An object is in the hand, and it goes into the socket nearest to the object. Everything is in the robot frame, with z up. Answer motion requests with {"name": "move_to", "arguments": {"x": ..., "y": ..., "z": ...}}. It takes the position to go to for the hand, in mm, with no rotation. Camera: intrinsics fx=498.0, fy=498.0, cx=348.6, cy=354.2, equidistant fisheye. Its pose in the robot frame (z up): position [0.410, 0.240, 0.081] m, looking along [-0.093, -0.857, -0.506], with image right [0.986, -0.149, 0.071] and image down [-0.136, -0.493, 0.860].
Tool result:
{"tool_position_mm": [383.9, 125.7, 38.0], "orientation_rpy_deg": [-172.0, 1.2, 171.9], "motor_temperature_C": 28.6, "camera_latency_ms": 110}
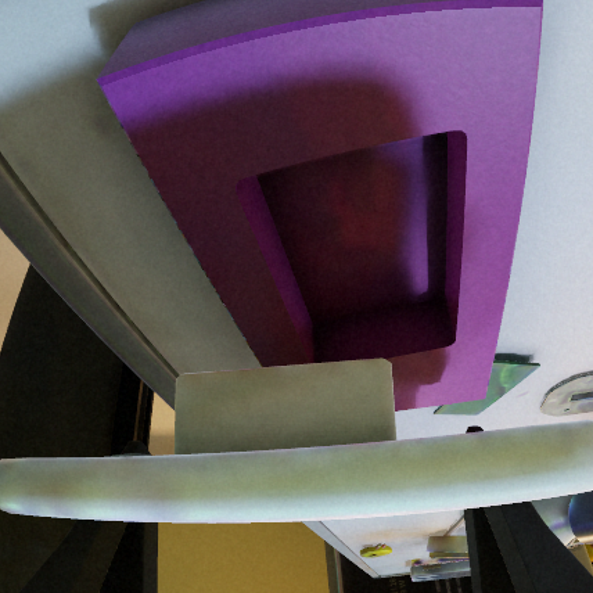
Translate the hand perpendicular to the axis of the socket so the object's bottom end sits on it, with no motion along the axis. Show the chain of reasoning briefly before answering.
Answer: Now at [383.9, 125.7, 38.0]
Move by [18.4, 15.9, 0.0]
x: 383.9 + 18.4 = 402.3
y: 125.7 + 15.9 = 141.6
z: 38.0 + 0.0 = 38.0
So: {"name": "move_to", "arguments": {"x": 402.3, "y": 141.6, "z": 38.0}}

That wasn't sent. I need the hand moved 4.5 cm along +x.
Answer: {"name": "move_to", "arguments": {"x": 428.9, "y": 125.7, "z": 38.0}}
